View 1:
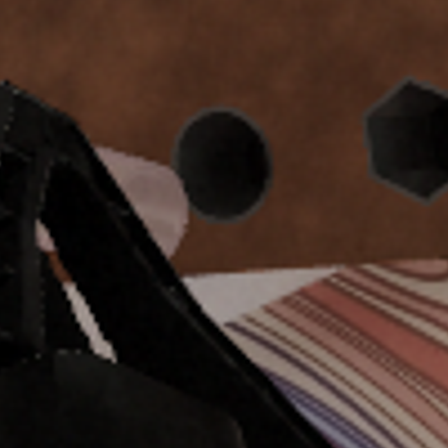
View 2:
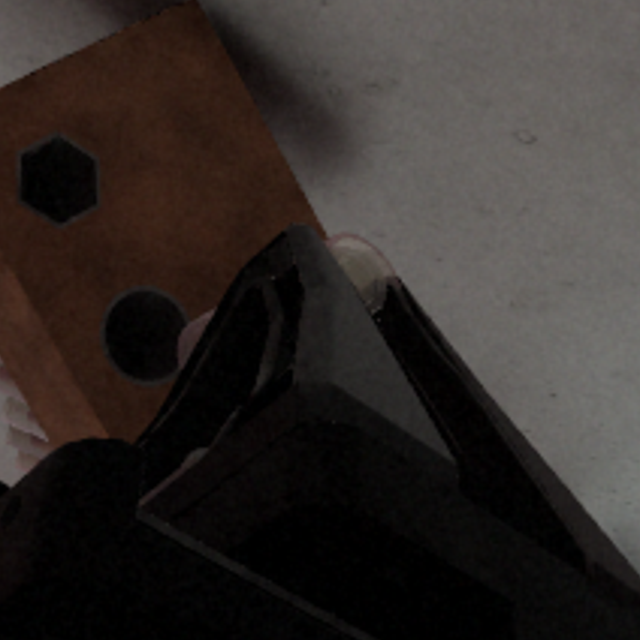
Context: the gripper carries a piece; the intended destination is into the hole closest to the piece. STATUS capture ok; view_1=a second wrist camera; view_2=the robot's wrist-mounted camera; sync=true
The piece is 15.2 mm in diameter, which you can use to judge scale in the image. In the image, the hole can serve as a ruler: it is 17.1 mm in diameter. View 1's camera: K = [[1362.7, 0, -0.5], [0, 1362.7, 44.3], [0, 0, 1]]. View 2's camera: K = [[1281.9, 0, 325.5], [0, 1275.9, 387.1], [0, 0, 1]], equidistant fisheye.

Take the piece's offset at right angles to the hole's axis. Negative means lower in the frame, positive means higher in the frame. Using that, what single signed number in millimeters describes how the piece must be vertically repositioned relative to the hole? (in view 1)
+6.4 mm

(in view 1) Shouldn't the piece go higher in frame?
Yes

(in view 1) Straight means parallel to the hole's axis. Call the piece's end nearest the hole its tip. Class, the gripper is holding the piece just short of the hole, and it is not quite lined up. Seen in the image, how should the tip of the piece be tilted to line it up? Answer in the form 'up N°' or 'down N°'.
up 15°

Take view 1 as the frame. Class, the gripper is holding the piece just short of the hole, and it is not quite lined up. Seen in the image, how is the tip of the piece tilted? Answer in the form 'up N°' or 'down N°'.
down 15°

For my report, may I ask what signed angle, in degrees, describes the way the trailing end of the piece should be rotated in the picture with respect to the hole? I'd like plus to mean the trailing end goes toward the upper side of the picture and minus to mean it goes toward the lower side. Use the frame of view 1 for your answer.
-15°

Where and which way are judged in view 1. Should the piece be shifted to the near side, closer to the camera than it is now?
No
